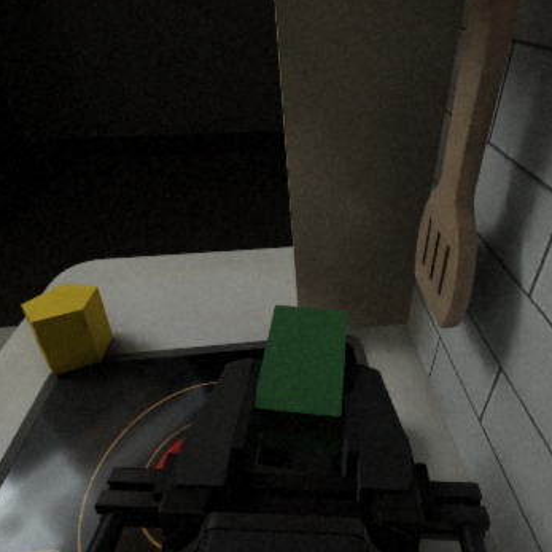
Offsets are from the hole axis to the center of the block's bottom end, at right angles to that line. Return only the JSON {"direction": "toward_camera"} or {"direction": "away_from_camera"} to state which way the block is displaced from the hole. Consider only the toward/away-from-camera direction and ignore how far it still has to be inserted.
{"direction": "toward_camera"}

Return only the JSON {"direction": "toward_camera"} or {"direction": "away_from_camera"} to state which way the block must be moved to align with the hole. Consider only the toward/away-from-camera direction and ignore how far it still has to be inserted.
{"direction": "away_from_camera"}

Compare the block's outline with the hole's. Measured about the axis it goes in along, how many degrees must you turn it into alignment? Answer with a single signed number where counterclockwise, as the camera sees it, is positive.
-3.0 degrees

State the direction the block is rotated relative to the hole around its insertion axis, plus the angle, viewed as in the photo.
counterclockwise, 3.0°

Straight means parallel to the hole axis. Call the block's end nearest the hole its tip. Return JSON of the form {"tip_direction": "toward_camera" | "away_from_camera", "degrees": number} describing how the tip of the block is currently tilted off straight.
{"tip_direction": "away_from_camera", "degrees": 12.5}

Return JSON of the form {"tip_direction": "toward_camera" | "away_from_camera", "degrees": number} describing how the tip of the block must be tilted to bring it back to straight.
{"tip_direction": "toward_camera", "degrees": 12.5}

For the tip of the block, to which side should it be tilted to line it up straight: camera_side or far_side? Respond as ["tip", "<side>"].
["tip", "camera_side"]

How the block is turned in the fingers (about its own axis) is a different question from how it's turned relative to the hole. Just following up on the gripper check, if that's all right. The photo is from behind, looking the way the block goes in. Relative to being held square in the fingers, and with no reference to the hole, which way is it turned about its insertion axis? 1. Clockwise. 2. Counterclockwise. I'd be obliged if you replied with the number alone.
1

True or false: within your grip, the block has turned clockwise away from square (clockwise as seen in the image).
True

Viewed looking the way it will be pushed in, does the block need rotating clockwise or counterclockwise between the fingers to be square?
counterclockwise

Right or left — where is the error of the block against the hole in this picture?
Right
